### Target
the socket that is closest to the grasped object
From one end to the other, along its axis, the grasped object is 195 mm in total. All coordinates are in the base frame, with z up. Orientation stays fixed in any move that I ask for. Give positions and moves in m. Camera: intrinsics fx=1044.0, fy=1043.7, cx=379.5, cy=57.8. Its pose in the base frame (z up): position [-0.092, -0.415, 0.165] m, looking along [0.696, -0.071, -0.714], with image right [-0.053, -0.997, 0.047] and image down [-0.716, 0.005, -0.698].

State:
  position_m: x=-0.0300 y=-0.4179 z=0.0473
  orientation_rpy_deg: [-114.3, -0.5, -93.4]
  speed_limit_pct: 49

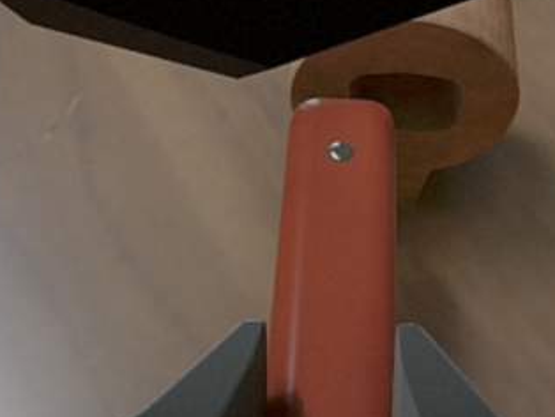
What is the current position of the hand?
x=-0.0300 y=-0.4179 z=0.0473

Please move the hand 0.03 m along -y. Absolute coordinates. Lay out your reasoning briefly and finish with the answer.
Now at x=-0.0300 y=-0.4179 z=0.0473
Move by x=0.0000 y=-0.0300 z=0.0000
x: -0.0300 + 0.0000 = -0.0300
y: -0.4179 - 0.0300 = -0.4479
z: 0.0473 + 0.0000 = 0.0473
So: x=-0.0300 y=-0.4479 z=0.0473

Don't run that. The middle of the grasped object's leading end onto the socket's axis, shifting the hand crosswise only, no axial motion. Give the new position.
x=-0.0308 y=-0.4281 z=0.0434
